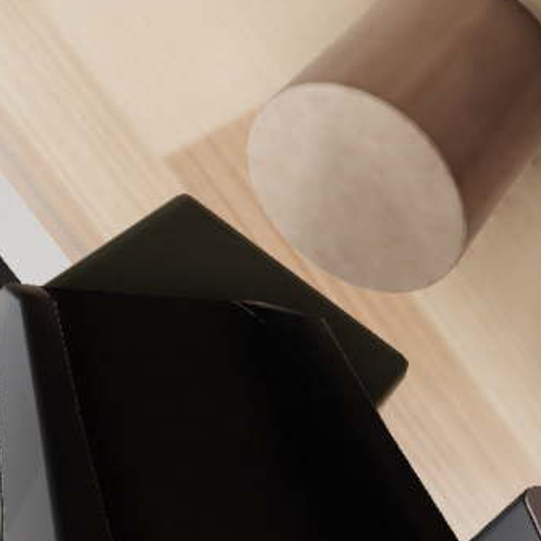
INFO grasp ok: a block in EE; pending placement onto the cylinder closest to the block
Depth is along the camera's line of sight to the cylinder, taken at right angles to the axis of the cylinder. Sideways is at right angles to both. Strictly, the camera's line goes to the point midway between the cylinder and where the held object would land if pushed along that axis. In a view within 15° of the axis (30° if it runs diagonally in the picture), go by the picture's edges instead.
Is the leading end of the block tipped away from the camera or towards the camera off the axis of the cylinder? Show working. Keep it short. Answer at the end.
Leading end at x=245, y=360
10 mm back along its center line: x=192, y=411
If it were straight, that would be at x=188, y=425
The difference has a component of 11.0 px towards the camera
At about 5.13 px/mm, that's 11.0 / 5.13 = 2.1 mm
Its tail end leans asin(2.1 / 10) = 12° that way, so its leading end points away from the camera
Answer: away
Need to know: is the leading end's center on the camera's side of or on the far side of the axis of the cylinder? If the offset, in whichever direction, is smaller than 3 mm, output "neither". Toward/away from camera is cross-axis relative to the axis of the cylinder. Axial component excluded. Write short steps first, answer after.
Leading end at x=245, y=360, cylinder at x=349, y=194
Gap along the axis ≈ 24.7 mm
Pushed straight on, it lands at x=362, y=225
Its miss has a component of 14.6 px away from the camera
Scale that way ≈ 5.96 px/mm
Offset = 14.6 / 5.96 = 2.4 mm
Answer: neither
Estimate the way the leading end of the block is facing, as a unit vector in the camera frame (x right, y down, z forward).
[0.54, -0.40, 0.74]
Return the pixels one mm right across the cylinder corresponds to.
8.8
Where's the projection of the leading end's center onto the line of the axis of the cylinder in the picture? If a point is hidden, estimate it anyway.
x=228, y=327
